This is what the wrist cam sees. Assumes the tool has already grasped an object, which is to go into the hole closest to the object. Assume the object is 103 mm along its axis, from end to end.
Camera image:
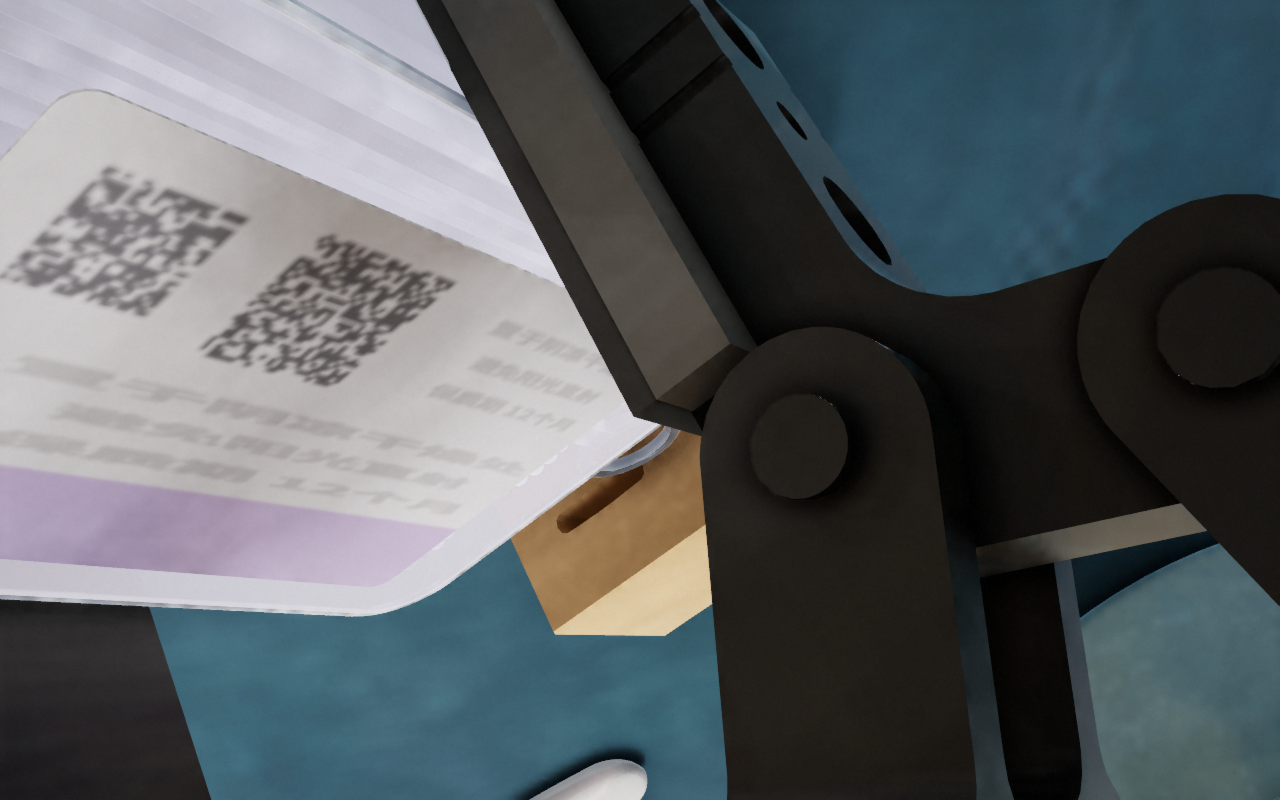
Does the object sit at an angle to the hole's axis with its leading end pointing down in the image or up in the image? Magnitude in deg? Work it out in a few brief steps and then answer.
Leading end at (658, 449)
50 mm back along its center line: (354, 366)
If it were straight, that would be at (355, 375)
The difference has a component of 9.2 px up in the image
At about 12.12 px/mm, that's 9.2 / 12.12 = 0.8 mm
Its tail end leans asin(0.8 / 50) = 1° that way, so its leading end points down in the image
Answer: 1 deg down

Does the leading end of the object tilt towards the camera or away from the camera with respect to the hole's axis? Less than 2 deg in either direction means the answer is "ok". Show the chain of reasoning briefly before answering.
If it were straight, the object would be seen about 31° from end-on
It's seen about 31° from end-on
Its tail end leans 31 - 31 = 0°
Answer: ok

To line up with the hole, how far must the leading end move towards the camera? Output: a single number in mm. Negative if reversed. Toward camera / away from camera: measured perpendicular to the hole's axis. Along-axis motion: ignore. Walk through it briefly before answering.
Leading end at (658, 449), hole at (599, 497)
Gap along the axis ≈ 1.8 mm
Pushed straight in, it lands at (665, 451)
Its miss has a component of 55.6 px towards the camera
Scale that way ≈ 7.33 px/mm
Offset = 55.6 / 7.33 = 7.6 mm
Answer: -7.6

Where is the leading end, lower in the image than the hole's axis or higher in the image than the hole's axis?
higher

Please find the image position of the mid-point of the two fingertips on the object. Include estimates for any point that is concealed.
(231, 286)

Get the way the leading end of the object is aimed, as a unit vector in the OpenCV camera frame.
[0.51, 0.17, 0.84]

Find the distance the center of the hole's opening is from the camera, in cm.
16.0 cm
